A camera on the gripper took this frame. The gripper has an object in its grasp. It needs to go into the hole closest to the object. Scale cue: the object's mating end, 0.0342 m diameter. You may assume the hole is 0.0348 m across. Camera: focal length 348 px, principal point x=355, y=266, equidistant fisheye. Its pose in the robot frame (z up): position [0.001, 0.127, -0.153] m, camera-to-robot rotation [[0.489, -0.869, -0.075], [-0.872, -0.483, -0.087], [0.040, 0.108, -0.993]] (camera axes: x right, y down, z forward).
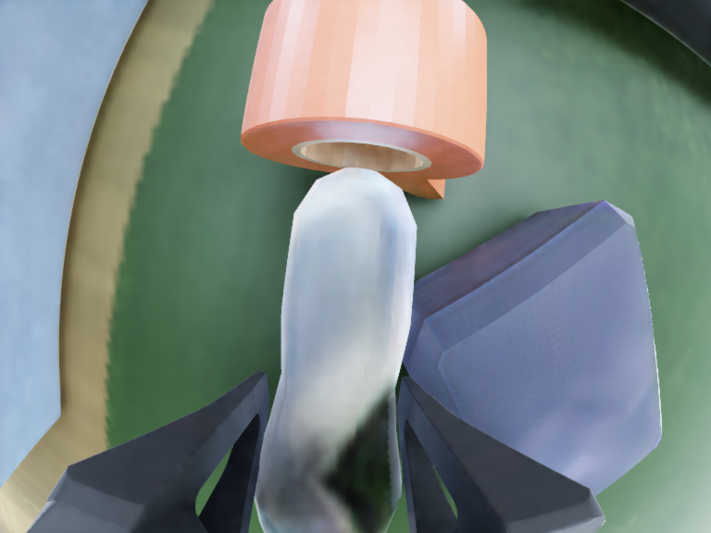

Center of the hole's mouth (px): x=361, y=158
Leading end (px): x=360, y=171
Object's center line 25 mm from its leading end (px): x=350, y=259
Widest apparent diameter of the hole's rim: 123 px
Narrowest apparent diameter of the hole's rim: 25 px
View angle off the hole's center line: 78°
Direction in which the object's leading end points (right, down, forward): [0.11, -0.99, -0.12]
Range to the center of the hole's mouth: 10.1 cm
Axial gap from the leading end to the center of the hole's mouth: 4 mm
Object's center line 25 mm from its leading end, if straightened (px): x=351, y=259

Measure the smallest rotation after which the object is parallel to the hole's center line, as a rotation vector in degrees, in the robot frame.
[0, 1, 0]

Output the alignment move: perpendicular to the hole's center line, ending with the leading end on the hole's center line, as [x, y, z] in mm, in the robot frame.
[0.0, 0.0, -2.2]

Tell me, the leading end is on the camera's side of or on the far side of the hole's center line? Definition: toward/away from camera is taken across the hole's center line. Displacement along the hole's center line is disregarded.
Camera's side

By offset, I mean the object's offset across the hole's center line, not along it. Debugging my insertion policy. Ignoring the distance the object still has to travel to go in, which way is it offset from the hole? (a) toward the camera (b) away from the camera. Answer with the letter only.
a

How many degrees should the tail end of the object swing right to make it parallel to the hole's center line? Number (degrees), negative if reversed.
0
